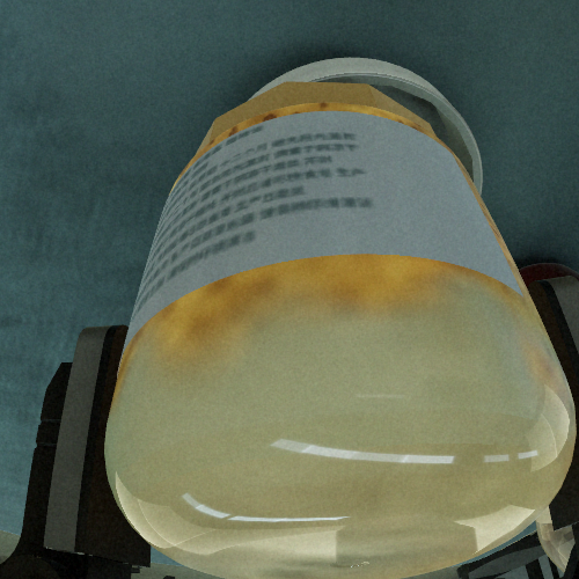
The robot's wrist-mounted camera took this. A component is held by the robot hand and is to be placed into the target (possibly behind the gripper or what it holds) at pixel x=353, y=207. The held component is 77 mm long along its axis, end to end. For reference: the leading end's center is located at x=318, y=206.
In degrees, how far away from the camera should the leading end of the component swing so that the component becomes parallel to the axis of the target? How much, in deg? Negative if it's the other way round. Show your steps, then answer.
Leading end at x=318, y=206
50 mm back along its center line: x=336, y=395
If it were straight, that would be at x=356, y=386
The difference has a component of 4.9 px farther from the camera
At about 3.5 px/mm, that's 4.9 / 3.5 = 1.4 mm
Its tail end leans asin(1.4 / 50) = 2° that way, so its leading end points closer to the camera
=> +2

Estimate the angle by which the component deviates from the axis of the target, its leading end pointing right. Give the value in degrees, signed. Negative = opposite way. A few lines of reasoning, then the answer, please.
Leading end at x=318, y=206
50 mm back along its center line: x=336, y=395
If it were straight, that would be at x=356, y=386
The difference has a component of 22.1 px left
At about 6.37 px/mm, that's 22.1 / 6.37 = 3.5 mm
Its tail end leans asin(3.5 / 50) = 4° that way, so its leading end points right
=> +4

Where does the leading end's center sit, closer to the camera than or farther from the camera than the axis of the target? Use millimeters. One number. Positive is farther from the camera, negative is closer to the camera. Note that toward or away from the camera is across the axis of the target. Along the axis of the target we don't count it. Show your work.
Leading end at x=318, y=206, target at x=353, y=207
Gap along the axis ≈ 5.8 mm
Pushed straight in, it lands at x=315, y=193
Its miss has a component of 23.2 px closer to the camera
Scale that way ≈ 3.38 px/mm
Offset = 23.2 / 3.38 = 6.9 mm
=> -6.9

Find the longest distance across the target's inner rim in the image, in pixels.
255 px

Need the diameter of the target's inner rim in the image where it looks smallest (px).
210 px

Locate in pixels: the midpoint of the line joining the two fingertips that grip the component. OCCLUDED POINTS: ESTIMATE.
x=331, y=336

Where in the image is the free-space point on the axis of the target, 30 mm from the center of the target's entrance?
x=378, y=290

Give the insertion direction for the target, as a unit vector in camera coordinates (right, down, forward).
[-0.09, -0.62, 0.78]

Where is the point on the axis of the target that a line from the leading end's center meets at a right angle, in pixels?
x=357, y=220
